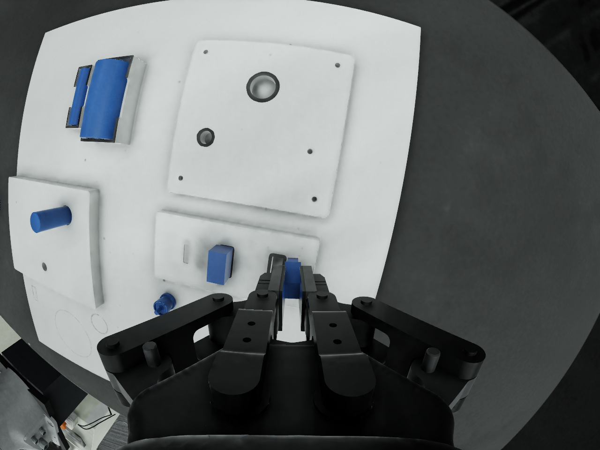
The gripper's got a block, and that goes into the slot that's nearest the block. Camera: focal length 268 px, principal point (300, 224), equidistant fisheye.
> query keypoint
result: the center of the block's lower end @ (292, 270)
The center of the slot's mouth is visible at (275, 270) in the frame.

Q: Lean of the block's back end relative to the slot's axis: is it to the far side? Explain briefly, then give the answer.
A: If it were straight, the block would be seen about 20° from end-on
It's seen about 25° from end-on
Its back end leans 25 - 20 = 5° to the far side, so its leading end points to the near side
Final answer: Yes
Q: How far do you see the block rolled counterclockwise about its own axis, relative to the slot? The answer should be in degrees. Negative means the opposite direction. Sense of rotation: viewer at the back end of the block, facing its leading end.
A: +7
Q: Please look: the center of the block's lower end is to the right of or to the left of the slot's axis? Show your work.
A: Leading end at (292, 270), slot at (275, 270)
Gap along the axis ≈ 9.7 mm
Pushed straight in, it lands at (292, 265)
Its miss has a component of 15.9 px right
Scale that way ≈ 1.51 px/mm
Offset = 15.9 / 1.51 = 10.5 mm
Final answer: Right
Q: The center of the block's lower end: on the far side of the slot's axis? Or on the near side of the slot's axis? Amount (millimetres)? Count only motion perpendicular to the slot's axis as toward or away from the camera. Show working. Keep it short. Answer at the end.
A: Leading end at (292, 270), slot at (275, 270)
Gap along the axis ≈ 9.7 mm
Pushed straight in, it lands at (292, 265)
Its miss has a component of 8.4 px to the near side
Scale that way ≈ 1.41 px/mm
Offset = 8.4 / 1.41 = 6.0 mm
Final answer: Near side, 6.0 mm
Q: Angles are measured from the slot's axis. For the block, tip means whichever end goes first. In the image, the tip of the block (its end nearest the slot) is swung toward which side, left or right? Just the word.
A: left
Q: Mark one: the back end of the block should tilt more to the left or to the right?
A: left
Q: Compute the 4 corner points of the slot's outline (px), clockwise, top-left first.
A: (272, 256), (283, 258), (279, 284), (268, 282)
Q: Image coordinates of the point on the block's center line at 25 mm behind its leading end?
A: (292, 289)
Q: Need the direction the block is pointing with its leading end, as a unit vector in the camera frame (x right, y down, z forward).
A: [-0.02, -0.26, 0.97]
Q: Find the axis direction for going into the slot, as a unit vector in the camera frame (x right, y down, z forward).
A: [0.01, -0.18, 0.98]
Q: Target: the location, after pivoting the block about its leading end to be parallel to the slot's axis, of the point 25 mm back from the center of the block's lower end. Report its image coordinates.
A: (290, 286)
